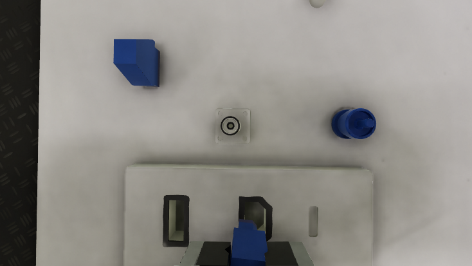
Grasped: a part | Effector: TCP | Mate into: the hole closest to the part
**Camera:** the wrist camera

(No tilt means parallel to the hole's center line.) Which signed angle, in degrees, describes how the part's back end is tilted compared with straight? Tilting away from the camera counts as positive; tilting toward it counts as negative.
+8°
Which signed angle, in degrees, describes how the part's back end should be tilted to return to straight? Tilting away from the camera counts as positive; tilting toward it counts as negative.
-8°
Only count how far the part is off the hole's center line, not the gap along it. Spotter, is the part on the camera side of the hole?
No
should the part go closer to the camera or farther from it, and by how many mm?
closer to the camera, 3.8 mm
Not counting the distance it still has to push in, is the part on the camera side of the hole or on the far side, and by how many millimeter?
On the far side, 3.8 mm.
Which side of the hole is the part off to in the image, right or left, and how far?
Left, 4.4 mm
